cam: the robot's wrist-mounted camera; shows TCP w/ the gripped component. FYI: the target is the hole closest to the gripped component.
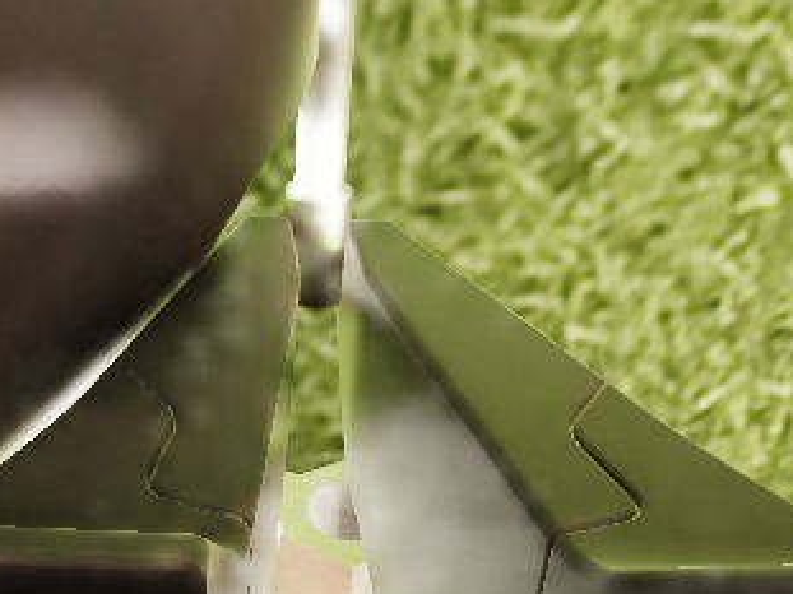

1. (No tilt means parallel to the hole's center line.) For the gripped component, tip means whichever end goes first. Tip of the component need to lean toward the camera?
No
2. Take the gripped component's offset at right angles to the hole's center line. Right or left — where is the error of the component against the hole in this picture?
Left
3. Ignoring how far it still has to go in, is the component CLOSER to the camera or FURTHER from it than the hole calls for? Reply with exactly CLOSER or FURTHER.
CLOSER
